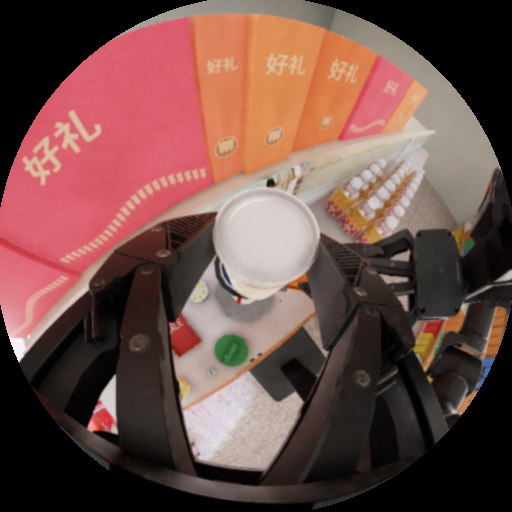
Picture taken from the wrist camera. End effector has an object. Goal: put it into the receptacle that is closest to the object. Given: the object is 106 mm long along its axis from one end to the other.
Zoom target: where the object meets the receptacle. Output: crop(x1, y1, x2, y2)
crop(180, 180, 310, 310)
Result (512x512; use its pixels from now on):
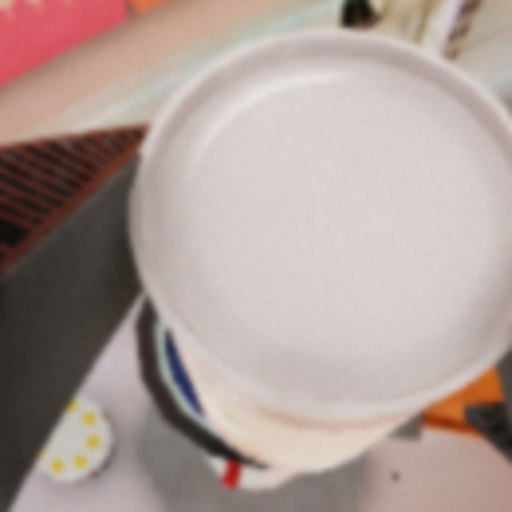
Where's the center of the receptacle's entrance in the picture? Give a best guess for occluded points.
(267, 333)
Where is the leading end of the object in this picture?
(299, 363)
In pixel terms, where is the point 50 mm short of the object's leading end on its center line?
(314, 312)
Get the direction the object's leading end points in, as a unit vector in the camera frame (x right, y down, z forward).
[-0.06, 0.31, 0.95]
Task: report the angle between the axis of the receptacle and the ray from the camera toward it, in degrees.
15°
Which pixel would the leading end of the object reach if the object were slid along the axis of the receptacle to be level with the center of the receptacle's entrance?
(298, 368)
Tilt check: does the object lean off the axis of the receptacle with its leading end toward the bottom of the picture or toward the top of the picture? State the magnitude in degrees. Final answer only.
0°
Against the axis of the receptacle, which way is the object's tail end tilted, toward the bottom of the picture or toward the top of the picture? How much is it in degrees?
0°
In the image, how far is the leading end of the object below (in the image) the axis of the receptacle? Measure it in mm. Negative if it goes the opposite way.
10
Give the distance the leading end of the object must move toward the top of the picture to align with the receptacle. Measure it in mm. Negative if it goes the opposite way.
10
